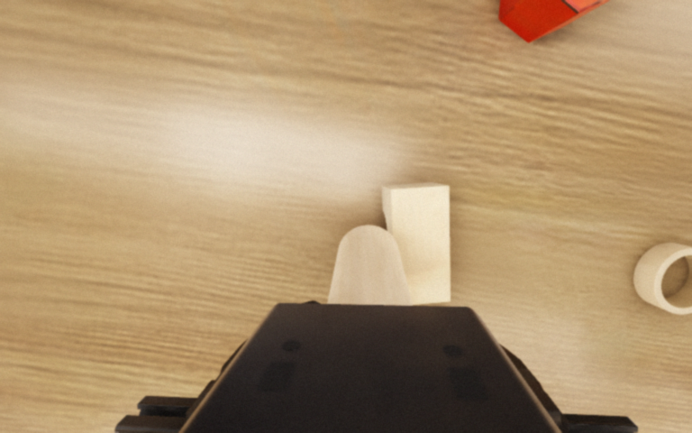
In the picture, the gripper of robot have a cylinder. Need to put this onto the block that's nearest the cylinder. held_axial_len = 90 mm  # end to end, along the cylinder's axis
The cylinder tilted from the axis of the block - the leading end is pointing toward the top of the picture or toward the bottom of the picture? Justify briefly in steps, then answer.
Leading end at x=368, y=253
30 mm back along its center line: x=369, y=280
If it were straight, that would be at x=376, y=272
The difference has a component of 8.6 px toward the bottom of the picture
At about 2.34 px/mm, that's 8.6 / 2.34 = 3.7 mm
Its tail end leans asin(3.7 / 30) = 7° that way, so its leading end points toward the top of the picture
Answer: Up
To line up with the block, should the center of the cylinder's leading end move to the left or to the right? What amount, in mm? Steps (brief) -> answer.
Leading end at x=368, y=253, block at x=421, y=247
Gap along the axis ≈ 5.5 mm
Pushed straight on, it lands at x=366, y=250
Its miss has a component of 54.8 px to the left
Scale that way ≈ 1.94 px/mm
Offset = 54.8 / 1.94 = 28.2 mm
Answer: Right, 28.2 mm
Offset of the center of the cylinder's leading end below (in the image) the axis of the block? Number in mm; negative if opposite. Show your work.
Leading end at x=368, y=253, block at x=421, y=247
Gap along the axis ≈ 5.5 mm
Pushed straight on, it lands at x=366, y=250
Its miss has a component of 2.5 px toward the bottom of the picture
Scale that way ≈ 1.91 px/mm
Offset = 2.5 / 1.91 = 1.3 mm
Answer: +1.3
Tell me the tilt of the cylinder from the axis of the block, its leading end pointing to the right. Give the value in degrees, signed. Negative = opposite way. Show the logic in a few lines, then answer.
Leading end at x=368, y=253
30 mm back along its center line: x=369, y=280
If it were straight, that would be at x=376, y=272
The difference has a component of 7.7 px to the left
At about 2.41 px/mm, that's 7.7 / 2.41 = 3.2 mm
Its tail end leans asin(3.2 / 30) = 6° that way, so its leading end points to the right
Answer: +6
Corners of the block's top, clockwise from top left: x=390, y=189, x=449, y=185, x=451, y=302, x=395, y=306
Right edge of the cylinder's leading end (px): x=398, y=254
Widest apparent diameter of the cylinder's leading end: 60 px
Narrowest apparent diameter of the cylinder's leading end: 56 px
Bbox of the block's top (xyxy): [390, 185, 451, 306]
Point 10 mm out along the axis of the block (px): x=427, y=252
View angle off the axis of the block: 21°
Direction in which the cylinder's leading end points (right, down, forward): [0.05, -0.28, 0.96]
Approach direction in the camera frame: [-0.06, -0.15, 0.99]
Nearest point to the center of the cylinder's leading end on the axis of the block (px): x=424, y=249
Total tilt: 9°
